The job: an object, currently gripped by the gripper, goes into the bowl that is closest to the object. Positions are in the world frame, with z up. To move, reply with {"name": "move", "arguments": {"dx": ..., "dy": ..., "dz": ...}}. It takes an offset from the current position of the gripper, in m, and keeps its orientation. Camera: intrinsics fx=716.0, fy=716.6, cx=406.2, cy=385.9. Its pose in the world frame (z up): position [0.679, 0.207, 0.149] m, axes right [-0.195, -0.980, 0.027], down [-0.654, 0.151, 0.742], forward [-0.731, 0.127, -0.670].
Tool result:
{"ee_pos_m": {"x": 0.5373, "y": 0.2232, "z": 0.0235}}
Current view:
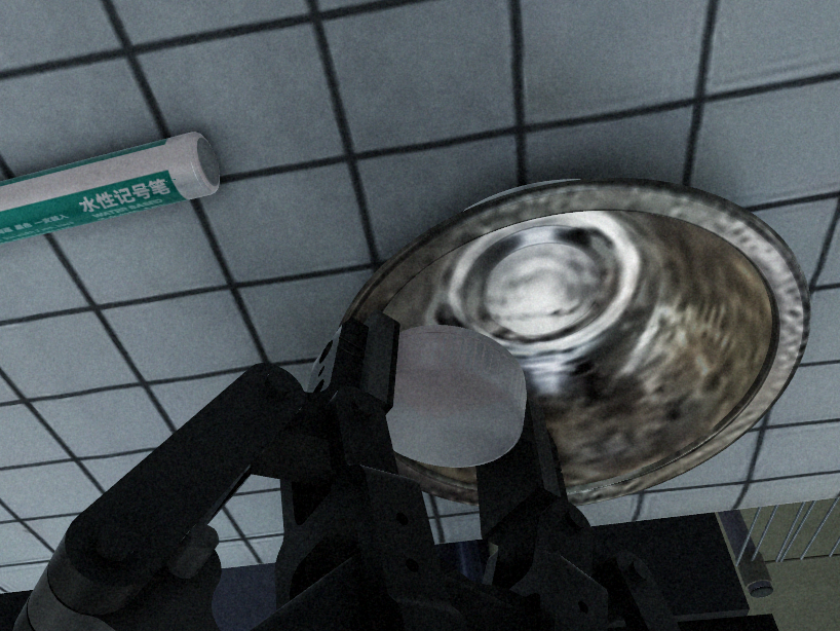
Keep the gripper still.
{"name": "move", "arguments": {"dx": 0.0000, "dy": 0.0000, "dz": 0.0000}}
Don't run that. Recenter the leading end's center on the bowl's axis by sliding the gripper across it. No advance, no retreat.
{"name": "move", "arguments": {"dx": -0.0213, "dy": -0.0297, "dz": 0.0000}}
